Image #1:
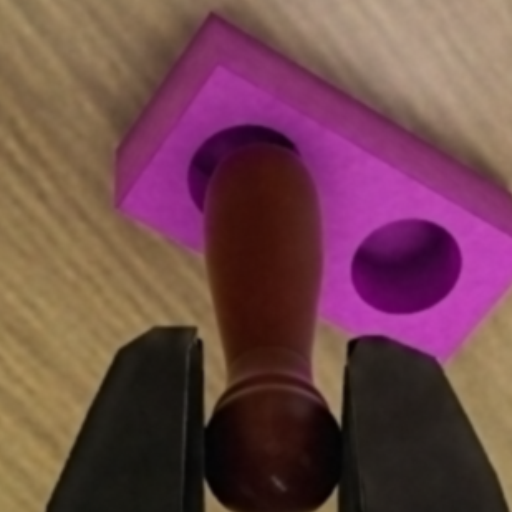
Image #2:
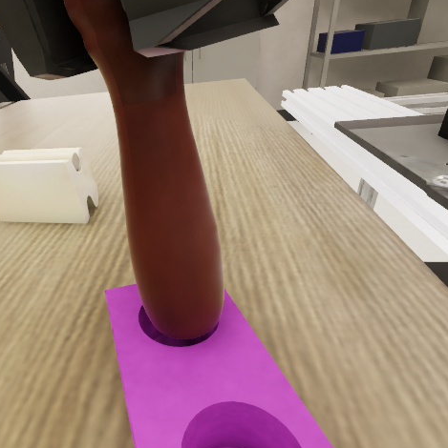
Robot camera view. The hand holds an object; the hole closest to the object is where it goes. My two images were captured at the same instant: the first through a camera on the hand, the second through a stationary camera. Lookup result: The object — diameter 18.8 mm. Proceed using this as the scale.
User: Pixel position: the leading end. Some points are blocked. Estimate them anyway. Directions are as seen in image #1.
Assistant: [261, 183]
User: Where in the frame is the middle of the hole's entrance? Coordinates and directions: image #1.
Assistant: [246, 178]
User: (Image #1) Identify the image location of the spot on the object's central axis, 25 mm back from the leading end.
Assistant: [265, 274]
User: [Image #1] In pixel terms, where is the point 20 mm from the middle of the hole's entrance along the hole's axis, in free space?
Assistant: [256, 239]
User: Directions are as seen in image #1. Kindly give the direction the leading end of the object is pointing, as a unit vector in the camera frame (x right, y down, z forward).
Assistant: [-0.05, -0.57, 0.82]
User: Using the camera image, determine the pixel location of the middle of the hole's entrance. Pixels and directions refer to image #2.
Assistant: [178, 314]
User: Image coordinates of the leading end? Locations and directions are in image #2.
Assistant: [185, 312]
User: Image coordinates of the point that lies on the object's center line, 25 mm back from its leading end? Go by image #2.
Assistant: [169, 222]
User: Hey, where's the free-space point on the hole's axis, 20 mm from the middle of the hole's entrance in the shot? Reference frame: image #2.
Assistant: [174, 246]
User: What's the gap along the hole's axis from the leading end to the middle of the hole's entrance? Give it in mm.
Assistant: 2 mm
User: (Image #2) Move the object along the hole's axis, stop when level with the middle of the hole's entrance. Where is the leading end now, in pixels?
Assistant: [185, 319]
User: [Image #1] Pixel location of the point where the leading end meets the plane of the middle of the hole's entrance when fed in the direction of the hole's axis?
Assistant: [260, 177]
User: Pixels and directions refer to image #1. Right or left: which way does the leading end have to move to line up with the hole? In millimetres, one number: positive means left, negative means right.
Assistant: 2
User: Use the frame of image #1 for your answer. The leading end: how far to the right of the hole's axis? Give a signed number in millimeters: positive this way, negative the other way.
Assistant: 2
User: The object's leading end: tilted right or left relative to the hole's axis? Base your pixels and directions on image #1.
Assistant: right
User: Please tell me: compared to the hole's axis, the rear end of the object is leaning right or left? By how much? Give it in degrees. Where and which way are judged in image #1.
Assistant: 4.0° left
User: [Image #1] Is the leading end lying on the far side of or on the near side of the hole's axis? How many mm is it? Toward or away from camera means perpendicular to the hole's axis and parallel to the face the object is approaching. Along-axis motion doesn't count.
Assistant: 0 mm
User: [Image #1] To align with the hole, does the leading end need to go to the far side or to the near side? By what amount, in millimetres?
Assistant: 0 mm
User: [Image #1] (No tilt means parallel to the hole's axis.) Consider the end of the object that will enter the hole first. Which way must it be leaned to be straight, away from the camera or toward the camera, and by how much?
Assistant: Away from the camera, 4.2°
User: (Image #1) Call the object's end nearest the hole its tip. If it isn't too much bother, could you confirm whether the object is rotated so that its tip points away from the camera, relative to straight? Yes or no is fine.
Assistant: No
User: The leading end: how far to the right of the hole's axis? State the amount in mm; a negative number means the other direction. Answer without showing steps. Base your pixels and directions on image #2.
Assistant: 2
